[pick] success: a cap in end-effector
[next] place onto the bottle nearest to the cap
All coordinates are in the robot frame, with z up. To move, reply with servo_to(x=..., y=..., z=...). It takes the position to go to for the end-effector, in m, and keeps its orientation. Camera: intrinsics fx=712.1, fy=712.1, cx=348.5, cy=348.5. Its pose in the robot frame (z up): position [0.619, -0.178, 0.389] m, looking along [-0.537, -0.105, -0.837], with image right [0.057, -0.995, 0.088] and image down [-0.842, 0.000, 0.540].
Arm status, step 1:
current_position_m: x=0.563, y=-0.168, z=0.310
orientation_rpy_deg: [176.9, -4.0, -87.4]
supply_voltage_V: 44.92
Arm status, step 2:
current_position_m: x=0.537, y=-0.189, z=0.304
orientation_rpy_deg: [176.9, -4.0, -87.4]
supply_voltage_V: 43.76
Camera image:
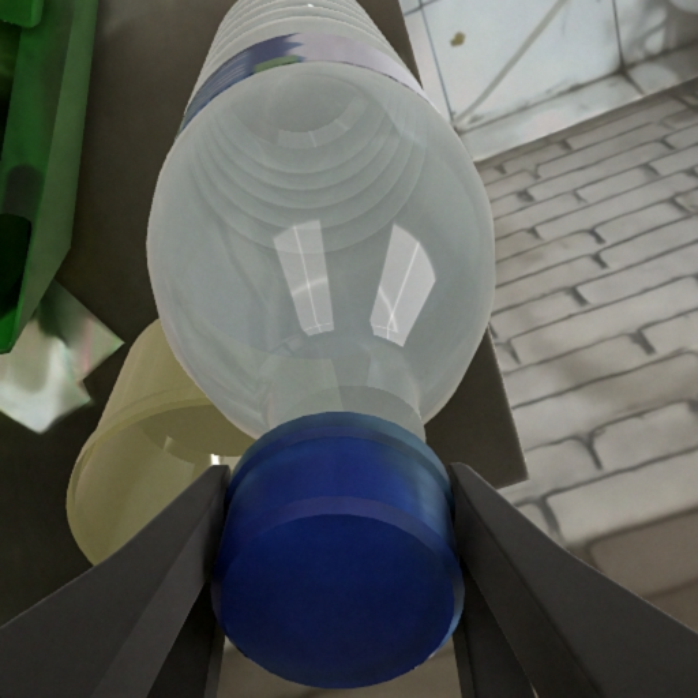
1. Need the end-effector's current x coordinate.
0.537
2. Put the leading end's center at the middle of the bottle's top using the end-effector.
servo_to(x=0.540, y=-0.191, z=0.293)
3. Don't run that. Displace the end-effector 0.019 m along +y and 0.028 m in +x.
servo_to(x=0.565, y=-0.170, z=0.304)
